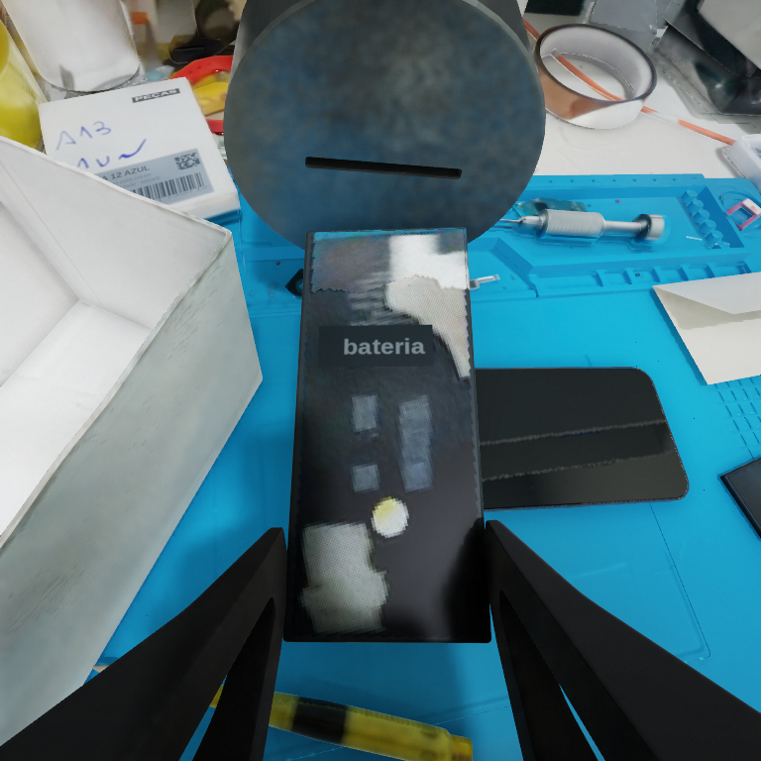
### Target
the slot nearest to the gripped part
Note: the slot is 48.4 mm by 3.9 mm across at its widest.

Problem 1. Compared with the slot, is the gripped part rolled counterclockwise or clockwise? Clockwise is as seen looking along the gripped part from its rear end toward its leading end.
Counterclockwise
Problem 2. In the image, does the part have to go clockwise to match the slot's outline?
Yes.
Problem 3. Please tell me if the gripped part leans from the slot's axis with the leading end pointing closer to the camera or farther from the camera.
Closer
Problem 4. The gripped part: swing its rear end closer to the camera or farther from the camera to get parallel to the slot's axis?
Closer
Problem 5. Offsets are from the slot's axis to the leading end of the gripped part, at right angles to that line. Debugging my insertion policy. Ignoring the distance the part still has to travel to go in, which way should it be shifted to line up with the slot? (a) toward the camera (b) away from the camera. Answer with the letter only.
a
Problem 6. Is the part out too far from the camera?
Yes
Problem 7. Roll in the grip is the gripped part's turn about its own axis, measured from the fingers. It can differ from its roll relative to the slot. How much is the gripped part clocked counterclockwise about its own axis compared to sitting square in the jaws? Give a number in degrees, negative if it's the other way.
0
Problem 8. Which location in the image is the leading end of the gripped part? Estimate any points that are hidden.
(385, 230)
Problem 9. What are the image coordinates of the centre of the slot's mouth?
(384, 168)
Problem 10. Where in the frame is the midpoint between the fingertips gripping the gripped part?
(385, 544)
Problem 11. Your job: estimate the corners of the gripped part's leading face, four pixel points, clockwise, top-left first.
(308, 228), (463, 225), (462, 232), (310, 234)
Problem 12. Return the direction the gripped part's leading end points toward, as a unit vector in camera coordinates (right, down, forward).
[0.00, -0.96, 0.29]
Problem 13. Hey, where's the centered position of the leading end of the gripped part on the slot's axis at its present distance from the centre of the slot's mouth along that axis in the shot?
(387, 217)
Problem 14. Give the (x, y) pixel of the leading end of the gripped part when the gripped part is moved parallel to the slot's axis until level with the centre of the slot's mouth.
(383, 181)
